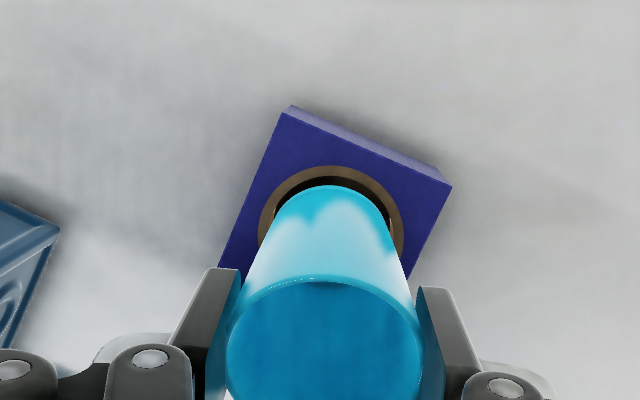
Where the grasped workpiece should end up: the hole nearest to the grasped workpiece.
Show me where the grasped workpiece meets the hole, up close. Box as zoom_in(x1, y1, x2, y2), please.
zoom_in(180, 50, 530, 400)
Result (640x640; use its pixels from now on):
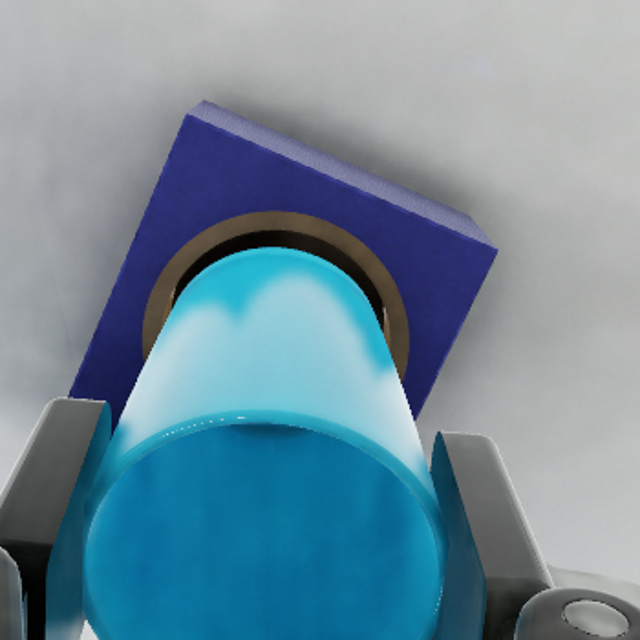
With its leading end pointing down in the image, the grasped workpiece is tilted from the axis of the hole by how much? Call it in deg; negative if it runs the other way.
-12.9
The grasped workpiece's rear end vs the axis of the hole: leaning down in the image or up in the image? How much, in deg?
Down, 12.9°
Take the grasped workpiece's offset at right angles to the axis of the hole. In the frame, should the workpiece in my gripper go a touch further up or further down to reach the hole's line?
down
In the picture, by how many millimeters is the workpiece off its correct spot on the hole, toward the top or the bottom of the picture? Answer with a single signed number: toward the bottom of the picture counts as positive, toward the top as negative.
-2.3 mm
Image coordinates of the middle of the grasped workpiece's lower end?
[273, 342]
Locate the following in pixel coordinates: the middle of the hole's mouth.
[275, 343]
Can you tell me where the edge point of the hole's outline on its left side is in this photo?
[160, 342]
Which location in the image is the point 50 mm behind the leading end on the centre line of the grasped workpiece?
[261, 557]
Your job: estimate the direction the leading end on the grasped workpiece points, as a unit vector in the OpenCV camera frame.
[0.04, -0.41, 0.91]
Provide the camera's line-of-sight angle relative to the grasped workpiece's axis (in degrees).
27.7°
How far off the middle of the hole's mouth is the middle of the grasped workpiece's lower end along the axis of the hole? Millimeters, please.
Can't tell exactly from nearly end-on: probably 0 to 12 mm. A look from the side would help.
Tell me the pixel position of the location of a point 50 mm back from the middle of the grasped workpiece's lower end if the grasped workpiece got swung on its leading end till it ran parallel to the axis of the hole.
[261, 463]
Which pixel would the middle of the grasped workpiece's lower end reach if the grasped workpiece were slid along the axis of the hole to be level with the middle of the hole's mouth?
[274, 328]
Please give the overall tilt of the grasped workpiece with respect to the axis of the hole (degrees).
12.9°
